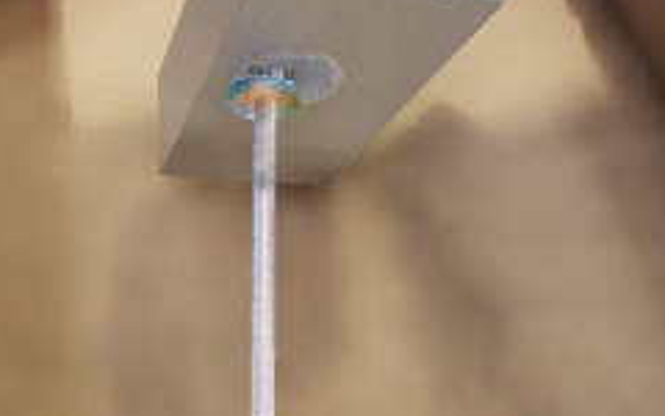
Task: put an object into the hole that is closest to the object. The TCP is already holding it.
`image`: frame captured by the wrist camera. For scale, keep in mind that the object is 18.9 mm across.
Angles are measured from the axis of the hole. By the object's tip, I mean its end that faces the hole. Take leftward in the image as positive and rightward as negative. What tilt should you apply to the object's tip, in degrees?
5°

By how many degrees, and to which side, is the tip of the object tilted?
5° to the right

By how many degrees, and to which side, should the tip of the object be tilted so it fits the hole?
5° to the left

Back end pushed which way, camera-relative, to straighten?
Away from the camera.

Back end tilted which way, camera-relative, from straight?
Toward the camera.

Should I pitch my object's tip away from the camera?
No.

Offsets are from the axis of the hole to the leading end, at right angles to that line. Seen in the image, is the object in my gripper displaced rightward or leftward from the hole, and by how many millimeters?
Leftward, 6.1 mm

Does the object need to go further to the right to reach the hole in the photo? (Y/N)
Y

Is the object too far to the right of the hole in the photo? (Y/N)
N
